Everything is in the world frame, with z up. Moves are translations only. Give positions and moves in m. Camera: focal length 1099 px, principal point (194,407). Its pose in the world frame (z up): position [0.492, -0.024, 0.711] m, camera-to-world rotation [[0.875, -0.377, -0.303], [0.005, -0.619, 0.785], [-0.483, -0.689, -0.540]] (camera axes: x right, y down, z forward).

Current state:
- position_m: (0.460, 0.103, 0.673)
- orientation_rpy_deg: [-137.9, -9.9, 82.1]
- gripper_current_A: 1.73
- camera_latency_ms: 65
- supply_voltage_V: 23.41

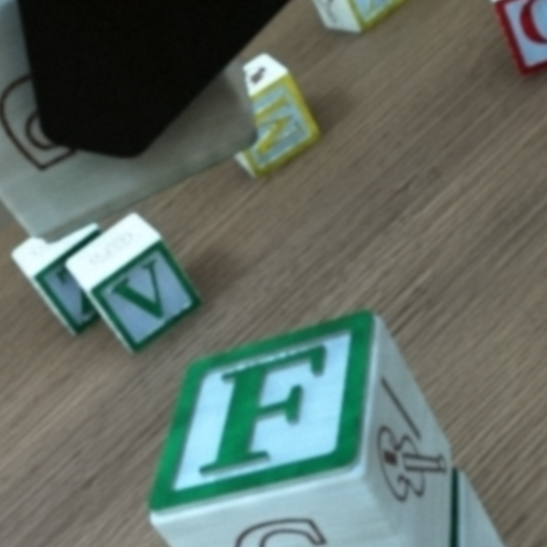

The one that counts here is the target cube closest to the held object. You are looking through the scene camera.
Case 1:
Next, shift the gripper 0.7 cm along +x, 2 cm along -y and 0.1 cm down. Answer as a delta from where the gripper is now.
(0.007, -0.020, -0.001)
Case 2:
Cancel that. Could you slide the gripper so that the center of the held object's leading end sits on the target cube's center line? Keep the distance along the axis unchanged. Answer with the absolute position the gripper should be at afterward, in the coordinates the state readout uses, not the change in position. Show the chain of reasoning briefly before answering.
Now at (0.460, 0.103, 0.673)
Move by (-0.001, -0.017, 0.000)
x: 0.460 - 0.001 = 0.459
y: 0.103 - 0.017 = 0.086
z: 0.673 + 0.000 = 0.673
Final answer: (0.459, 0.086, 0.673)
